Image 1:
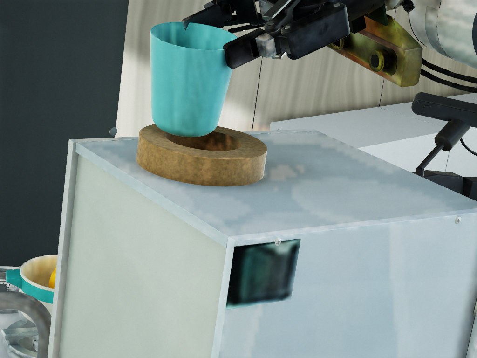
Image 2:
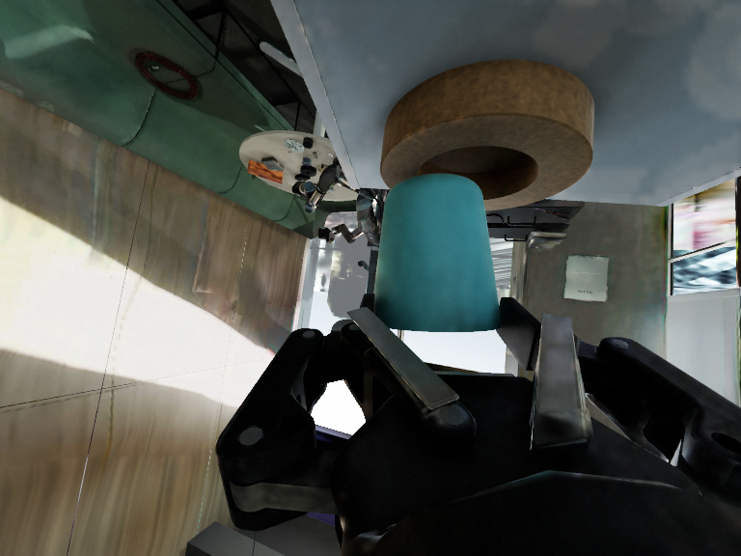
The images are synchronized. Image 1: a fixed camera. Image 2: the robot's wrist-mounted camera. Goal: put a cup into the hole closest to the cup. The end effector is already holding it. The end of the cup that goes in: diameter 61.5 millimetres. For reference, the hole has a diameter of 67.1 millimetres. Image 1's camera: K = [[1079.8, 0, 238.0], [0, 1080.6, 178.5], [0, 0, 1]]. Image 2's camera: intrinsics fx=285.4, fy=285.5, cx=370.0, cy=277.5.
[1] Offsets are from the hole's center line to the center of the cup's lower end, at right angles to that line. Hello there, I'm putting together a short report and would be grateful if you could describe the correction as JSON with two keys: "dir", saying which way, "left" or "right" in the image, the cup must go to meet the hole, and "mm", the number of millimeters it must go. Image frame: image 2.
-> {"dir": "right", "mm": 23.9}

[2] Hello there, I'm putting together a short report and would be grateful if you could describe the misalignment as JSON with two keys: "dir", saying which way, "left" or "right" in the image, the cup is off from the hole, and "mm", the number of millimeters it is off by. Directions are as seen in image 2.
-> {"dir": "left", "mm": 23.9}

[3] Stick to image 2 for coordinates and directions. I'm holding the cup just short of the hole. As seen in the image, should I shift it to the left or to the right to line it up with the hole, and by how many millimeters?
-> To the right, 23.9 mm

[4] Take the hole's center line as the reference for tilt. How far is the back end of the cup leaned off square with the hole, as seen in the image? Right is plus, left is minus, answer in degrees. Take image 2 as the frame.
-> 5.4°

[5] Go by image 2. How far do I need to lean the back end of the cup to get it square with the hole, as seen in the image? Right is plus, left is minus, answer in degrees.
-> -5.4°

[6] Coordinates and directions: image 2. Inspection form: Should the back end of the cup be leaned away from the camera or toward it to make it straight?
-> The back end should be leaned 4.7° toward the camera.

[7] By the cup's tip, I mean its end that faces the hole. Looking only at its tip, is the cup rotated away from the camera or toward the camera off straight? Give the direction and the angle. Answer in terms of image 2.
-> Toward the camera, 4.7°

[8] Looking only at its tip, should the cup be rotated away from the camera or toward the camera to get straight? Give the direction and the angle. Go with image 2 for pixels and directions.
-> Away from the camera, 4.7°

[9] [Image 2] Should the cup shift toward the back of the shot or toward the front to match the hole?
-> Toward the front

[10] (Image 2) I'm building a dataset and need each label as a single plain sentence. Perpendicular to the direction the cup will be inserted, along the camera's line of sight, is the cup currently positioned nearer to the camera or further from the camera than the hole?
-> It is positioned further from the camera.
